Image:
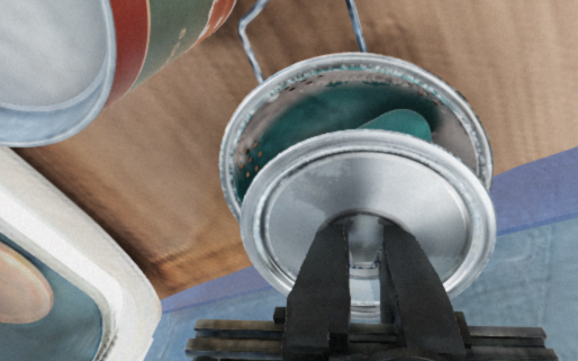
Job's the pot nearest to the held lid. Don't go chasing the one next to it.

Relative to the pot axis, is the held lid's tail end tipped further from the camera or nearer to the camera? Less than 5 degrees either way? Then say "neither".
neither
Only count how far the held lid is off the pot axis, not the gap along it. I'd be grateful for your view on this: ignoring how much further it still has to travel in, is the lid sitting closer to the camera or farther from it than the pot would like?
farther
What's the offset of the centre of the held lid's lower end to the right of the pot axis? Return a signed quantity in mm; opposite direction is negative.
5
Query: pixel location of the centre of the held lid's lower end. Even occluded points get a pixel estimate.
[363, 239]
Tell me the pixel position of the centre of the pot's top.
[351, 192]
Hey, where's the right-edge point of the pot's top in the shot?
[491, 196]
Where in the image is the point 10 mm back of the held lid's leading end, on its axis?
[363, 257]
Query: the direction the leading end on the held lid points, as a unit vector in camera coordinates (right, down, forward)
[0.09, -0.59, 0.80]
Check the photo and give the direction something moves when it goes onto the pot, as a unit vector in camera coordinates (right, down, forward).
[0.08, -0.60, 0.80]
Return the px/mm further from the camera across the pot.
2.1
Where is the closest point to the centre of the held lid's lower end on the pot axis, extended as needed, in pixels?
[351, 195]
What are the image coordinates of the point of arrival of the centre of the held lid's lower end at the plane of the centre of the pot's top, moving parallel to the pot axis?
[363, 236]
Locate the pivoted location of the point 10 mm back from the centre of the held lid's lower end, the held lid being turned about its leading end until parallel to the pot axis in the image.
[363, 258]
